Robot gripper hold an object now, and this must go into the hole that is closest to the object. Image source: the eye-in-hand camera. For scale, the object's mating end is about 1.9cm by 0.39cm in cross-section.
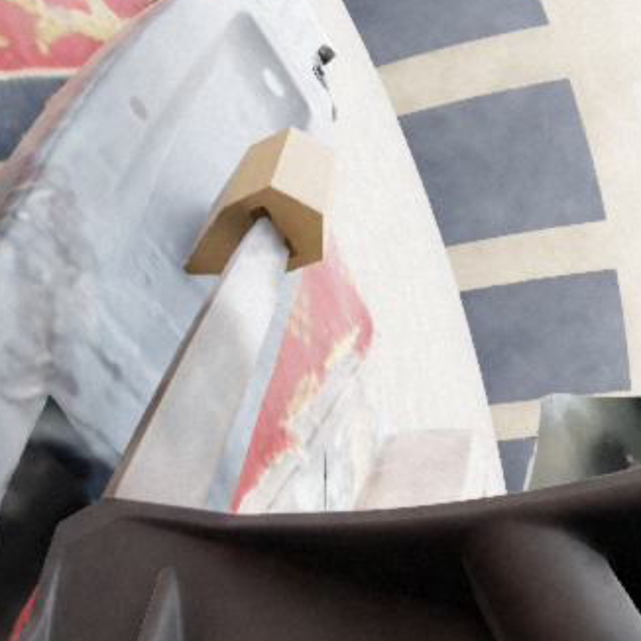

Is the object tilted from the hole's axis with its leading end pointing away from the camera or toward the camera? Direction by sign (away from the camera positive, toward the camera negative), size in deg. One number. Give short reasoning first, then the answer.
If it were straight, the object would be seen about 35° from end-on
It's seen about 30° from end-on
Its tail end leans 35 - 30 = 5° toward the camera, so its leading end points away from the camera
Final answer: +5
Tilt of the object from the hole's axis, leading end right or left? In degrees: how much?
Right, 4°
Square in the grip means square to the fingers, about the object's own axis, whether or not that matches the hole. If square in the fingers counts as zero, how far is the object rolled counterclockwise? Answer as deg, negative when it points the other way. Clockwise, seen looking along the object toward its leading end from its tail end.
+4
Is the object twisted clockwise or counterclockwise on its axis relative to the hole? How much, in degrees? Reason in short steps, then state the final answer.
Across its leading end, its midline runs from [262, 216] to [286, 253]
Matched to the hole, that would run from [262, 216] to [287, 253]
So it's rolled about 0°
Final answer: 0°
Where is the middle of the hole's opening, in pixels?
[273, 233]
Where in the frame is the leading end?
[275, 235]
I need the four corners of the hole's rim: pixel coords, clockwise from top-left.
[246, 212], [263, 204], [299, 254], [283, 261]
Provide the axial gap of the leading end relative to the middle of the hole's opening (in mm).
0.9 mm
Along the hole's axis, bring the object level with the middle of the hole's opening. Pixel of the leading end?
[275, 233]
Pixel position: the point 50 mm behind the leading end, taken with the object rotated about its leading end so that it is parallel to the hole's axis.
[243, 336]
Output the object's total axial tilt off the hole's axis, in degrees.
7°
